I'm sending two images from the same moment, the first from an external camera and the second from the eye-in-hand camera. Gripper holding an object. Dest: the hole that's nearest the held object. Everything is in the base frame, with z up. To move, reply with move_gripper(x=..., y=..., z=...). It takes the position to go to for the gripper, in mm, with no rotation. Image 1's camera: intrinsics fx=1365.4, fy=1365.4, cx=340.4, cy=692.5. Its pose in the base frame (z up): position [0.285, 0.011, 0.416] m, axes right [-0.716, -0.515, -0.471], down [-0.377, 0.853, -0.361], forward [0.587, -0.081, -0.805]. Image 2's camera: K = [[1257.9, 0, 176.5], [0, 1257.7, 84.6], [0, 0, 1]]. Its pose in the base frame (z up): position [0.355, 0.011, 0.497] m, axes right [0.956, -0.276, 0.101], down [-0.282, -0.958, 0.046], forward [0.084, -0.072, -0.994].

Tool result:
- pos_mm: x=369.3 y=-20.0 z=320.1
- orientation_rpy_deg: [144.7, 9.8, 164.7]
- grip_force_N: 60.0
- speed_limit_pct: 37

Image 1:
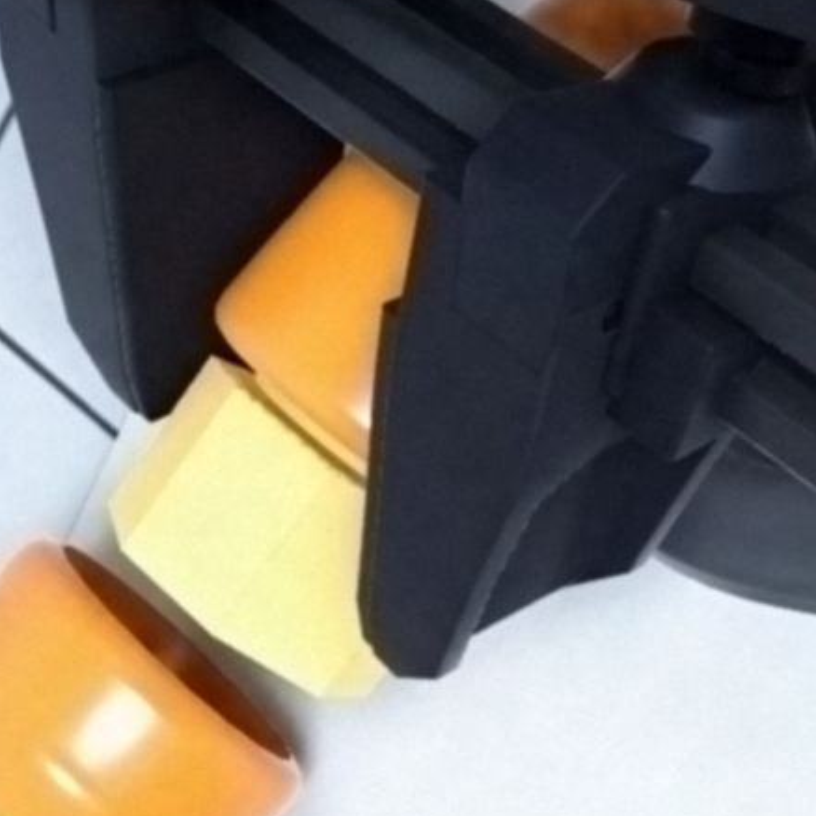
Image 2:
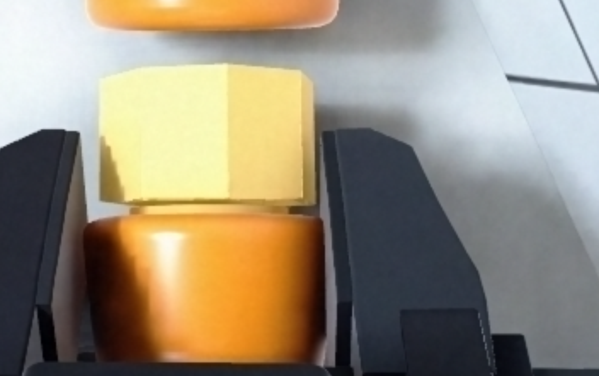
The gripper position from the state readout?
x=369.3 y=-20.0 z=320.1

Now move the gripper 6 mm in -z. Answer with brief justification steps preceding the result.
Now at x=369.3 y=-20.0 z=320.1
Move by x=0.0 y=0.0 z=-6.0
x: 369.3 + 0.0 = 369.3
y: -20.0 + 0.0 = -20.0
z: 320.1 - 6.0 = 314.1
Answer: move_gripper(x=369.3, y=-20.0, z=314.1)
